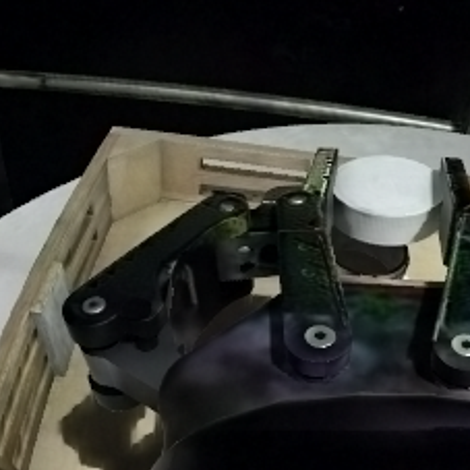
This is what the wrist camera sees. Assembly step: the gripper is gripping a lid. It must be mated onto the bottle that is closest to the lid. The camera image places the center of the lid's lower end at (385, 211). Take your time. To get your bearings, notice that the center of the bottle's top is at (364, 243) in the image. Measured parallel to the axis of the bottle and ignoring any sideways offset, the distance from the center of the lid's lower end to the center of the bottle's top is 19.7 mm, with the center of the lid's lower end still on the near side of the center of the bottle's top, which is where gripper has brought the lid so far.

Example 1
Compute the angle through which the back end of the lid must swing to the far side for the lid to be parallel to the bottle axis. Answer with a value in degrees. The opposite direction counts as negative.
-1.2

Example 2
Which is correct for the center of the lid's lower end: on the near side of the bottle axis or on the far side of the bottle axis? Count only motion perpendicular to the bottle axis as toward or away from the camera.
Near side

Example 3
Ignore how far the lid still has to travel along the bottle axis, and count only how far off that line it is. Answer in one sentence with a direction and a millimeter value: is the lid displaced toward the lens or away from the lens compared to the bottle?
It is displaced 3.8 mm toward the lens.

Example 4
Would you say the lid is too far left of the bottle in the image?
No

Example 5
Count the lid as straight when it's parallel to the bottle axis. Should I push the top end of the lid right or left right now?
Right

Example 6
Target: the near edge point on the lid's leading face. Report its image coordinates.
(375, 245)

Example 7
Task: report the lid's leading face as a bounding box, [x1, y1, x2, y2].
[328, 182, 442, 246]

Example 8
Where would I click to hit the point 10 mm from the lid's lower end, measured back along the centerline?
(387, 186)

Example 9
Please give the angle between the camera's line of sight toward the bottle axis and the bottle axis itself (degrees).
50.3 degrees

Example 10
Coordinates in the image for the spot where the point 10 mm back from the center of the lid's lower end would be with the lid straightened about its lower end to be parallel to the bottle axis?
(392, 188)

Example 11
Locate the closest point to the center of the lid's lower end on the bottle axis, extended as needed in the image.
(376, 202)
